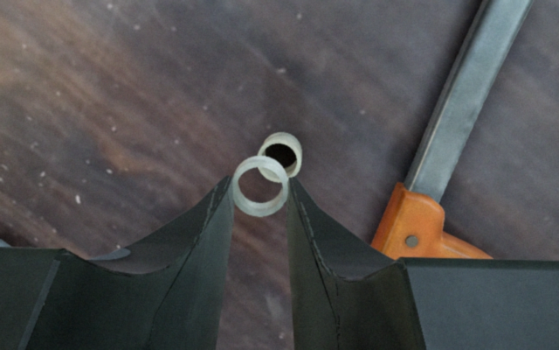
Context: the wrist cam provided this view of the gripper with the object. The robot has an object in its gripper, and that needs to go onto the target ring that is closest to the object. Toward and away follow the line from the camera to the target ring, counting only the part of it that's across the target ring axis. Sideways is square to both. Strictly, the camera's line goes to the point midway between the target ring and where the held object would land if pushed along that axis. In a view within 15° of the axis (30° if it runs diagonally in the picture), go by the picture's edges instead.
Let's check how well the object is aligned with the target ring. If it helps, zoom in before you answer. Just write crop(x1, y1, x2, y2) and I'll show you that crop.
crop(210, 100, 330, 220)
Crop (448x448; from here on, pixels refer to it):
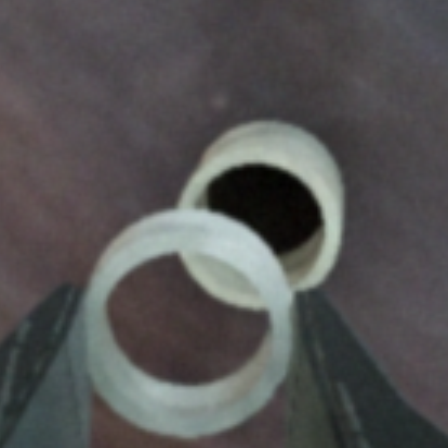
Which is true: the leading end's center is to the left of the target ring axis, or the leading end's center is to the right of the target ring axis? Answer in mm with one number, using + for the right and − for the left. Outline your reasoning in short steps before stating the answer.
Leading end at (188, 308), target ring at (257, 229)
Gap along the axis ≈ 34.8 mm
Pushed straight on, it lands at (223, 224)
Its miss has a component of 33.2 px to the left
Scale that way ≈ 7.89 px/mm
Offset = 33.2 / 7.89 = 4.2 mm
Answer: -4.2
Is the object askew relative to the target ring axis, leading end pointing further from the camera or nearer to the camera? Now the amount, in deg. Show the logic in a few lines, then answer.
If it were straight, the object would be seen about 19° from end-on
It's seen about 17° from end-on
Its tail end leans 19 - 17 = 2° nearer to the camera, so its leading end points further from the camera
Answer: Further, 2°
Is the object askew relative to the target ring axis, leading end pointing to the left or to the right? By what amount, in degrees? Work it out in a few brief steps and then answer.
Leading end at (188, 308)
10 mm back along its center line: (185, 338)
If it were straight, that would be at (175, 339)
The difference has a component of 8.5 px to the right
At about 10.25 px/mm, that's 8.5 / 10.25 = 0.8 mm
Its tail end leans asin(0.8 / 10) = 5° that way, so its leading end points to the left
Answer: Left, 5°
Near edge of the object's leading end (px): (222, 214)
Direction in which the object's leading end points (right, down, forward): [-0.01, -0.28, 0.96]
